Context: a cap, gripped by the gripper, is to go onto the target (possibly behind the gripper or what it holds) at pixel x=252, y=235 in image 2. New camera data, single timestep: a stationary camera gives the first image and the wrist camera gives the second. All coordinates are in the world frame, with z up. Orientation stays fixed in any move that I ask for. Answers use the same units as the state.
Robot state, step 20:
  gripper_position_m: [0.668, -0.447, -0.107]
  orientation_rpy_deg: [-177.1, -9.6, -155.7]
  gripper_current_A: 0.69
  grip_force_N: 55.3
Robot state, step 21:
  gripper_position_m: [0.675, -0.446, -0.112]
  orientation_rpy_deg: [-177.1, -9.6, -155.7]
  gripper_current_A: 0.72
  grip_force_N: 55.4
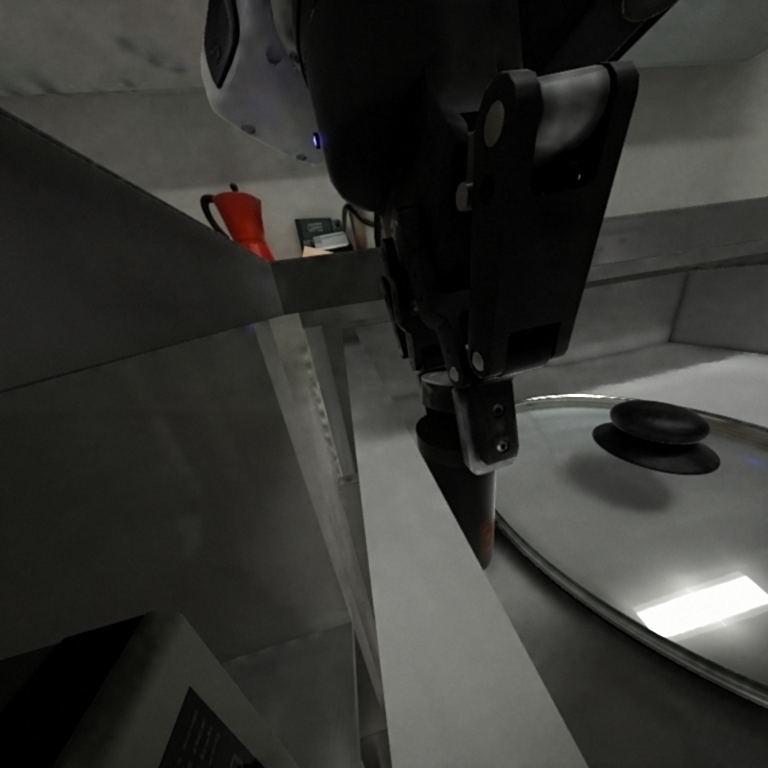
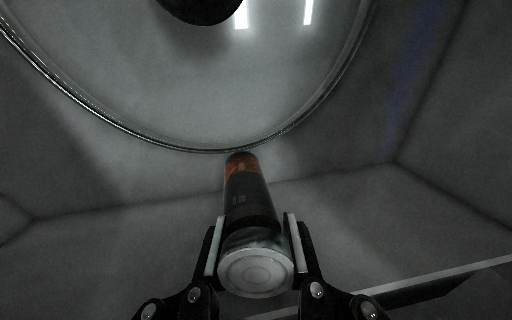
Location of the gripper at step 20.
[0.668, -0.447, -0.107]
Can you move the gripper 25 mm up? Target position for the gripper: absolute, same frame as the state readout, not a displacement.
[0.675, -0.446, -0.087]
